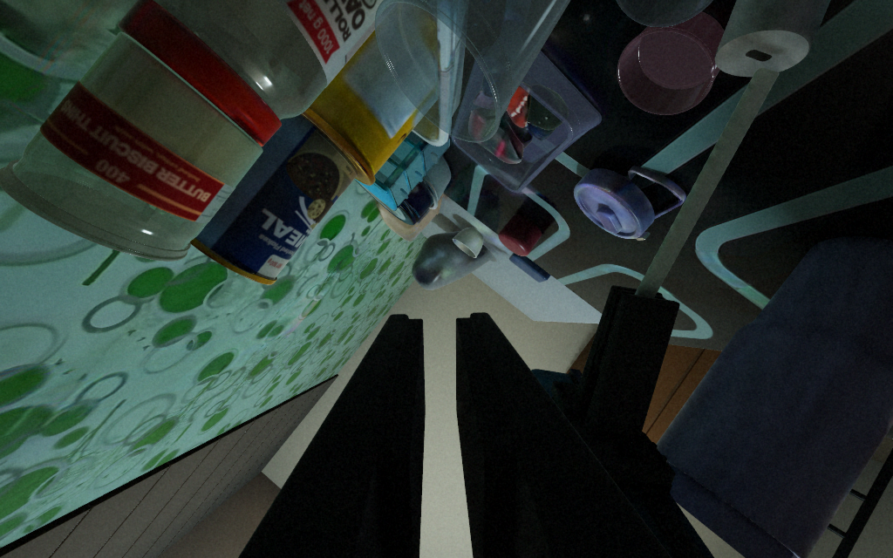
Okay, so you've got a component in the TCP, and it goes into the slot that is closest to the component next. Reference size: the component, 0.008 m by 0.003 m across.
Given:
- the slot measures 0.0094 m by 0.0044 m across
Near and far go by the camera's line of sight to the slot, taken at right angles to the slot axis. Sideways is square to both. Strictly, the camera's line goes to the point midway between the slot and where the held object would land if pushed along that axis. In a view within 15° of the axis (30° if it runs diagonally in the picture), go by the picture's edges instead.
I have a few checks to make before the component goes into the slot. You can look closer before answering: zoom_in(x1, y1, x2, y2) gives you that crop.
zoom_in(710, 0, 860, 150)
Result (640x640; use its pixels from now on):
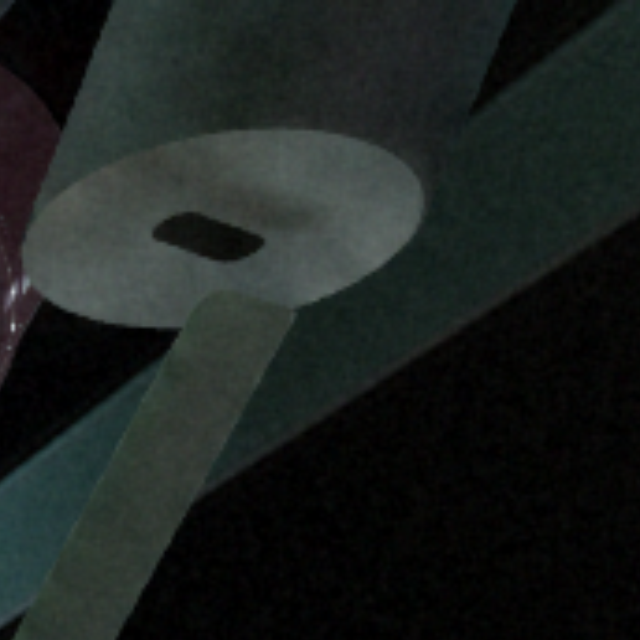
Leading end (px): [246, 306]
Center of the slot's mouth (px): [207, 237]
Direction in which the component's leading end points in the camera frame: [0.36, -0.91, -0.22]
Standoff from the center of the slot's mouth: 7 mm
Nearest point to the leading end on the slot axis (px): [176, 315]
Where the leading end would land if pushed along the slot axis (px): [279, 226]
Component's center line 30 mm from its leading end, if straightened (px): [118, 621]

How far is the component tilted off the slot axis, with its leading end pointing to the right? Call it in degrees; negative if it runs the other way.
7

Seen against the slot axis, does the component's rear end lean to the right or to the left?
Left

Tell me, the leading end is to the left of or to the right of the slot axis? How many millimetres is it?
Right, 5 mm

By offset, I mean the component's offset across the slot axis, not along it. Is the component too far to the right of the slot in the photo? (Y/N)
Y

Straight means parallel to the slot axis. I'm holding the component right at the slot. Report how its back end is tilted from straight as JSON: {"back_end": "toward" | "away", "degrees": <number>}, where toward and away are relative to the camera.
{"back_end": "away", "degrees": 4}
